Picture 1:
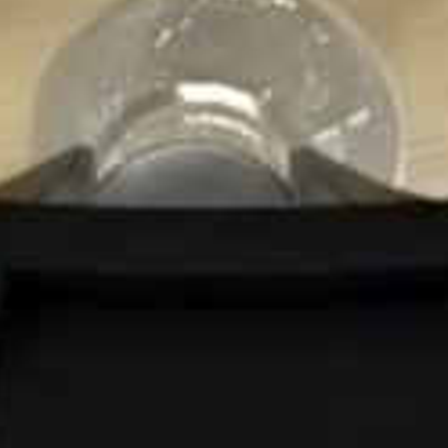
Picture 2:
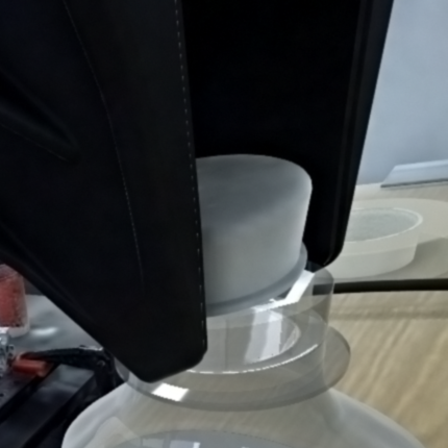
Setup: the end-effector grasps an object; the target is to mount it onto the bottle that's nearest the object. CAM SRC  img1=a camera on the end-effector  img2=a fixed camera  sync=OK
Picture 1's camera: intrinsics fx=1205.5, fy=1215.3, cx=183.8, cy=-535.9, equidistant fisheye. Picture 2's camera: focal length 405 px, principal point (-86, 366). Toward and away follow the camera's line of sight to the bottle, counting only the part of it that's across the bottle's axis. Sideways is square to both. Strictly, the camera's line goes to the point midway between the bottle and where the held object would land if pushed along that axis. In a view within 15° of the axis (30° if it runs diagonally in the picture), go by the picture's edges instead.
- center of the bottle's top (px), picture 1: (192, 204)

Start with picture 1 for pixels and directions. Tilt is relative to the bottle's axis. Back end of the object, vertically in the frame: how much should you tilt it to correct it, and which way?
8°, down

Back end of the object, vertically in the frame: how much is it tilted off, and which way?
8°, up
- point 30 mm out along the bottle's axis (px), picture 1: (170, 256)
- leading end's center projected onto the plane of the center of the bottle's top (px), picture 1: (192, 242)
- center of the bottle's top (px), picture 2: (216, 285)
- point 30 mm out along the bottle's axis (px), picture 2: (218, 55)
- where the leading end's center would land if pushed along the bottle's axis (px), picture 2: (183, 281)

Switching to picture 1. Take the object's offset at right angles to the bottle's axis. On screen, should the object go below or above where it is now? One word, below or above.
above

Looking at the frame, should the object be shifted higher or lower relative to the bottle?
Higher
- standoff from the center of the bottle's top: 2.6 mm

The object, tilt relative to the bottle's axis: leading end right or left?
left
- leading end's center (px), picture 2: (183, 266)
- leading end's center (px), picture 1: (191, 247)
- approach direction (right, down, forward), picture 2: [0.33, 0.82, 0.46]
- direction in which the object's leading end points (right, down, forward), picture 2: [0.34, 0.74, 0.58]
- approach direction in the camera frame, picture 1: [0.08, 0.41, 0.91]

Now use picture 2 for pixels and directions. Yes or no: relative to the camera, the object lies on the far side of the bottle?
Yes

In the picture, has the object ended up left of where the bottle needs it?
Yes

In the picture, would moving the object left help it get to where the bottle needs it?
No
